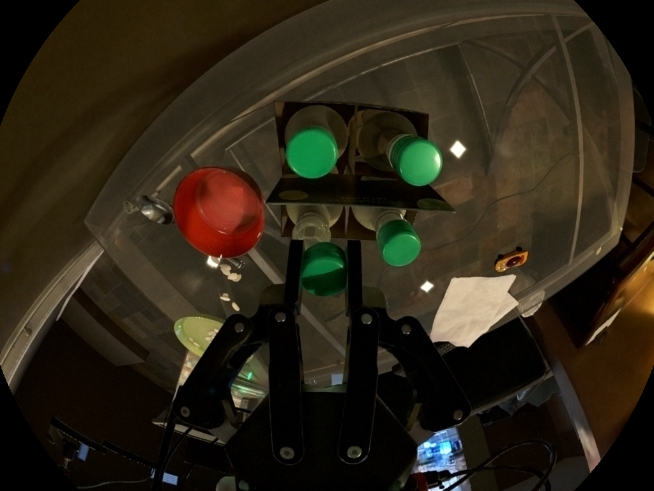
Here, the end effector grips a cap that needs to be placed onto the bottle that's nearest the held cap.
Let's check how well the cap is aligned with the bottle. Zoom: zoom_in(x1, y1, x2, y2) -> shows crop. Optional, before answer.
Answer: zoom_in(270, 200, 380, 310)
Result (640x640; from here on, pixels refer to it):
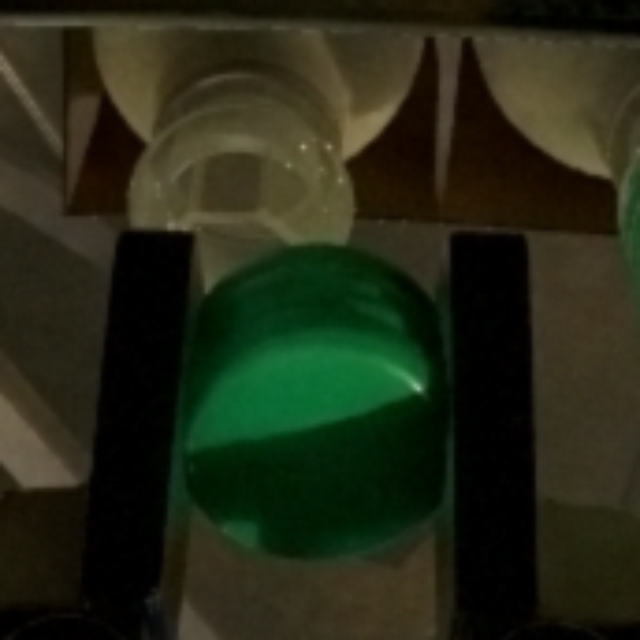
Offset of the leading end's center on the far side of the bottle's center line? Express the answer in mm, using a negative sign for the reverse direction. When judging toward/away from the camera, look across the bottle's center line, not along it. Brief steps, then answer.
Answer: Leading end at [317, 354], bottle at [233, 290]
Gap along the axis ≈ 8.6 mm
Pushed straight on, it lands at [317, 304]
Its miss has a component of 10.4 px away from the camera
Scale that way ≈ 8.0 px/mm
Offset = 10.4 / 8.0 = 1.3 mm
So: 1.3
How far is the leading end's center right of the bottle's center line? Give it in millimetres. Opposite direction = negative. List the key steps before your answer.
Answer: Leading end at [317, 354], bottle at [233, 290]
Gap along the axis ≈ 8.6 mm
Pushed straight on, it lands at [317, 304]
Its miss has a component of 84.3 px right
Scale that way ≈ 9.73 px/mm
Offset = 84.3 / 9.73 = 8.7 mm
So: 8.7
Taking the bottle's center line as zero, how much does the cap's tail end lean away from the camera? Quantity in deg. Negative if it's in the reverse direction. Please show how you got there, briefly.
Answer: If it were straight, the cap would be seen about 37° from end-on
It's seen about 32° from end-on
Its tail end leans 37 - 32 = 5° towards the camera, so its leading end points away from the camera
So: -5
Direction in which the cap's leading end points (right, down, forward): [-0.01, -0.47, 0.88]
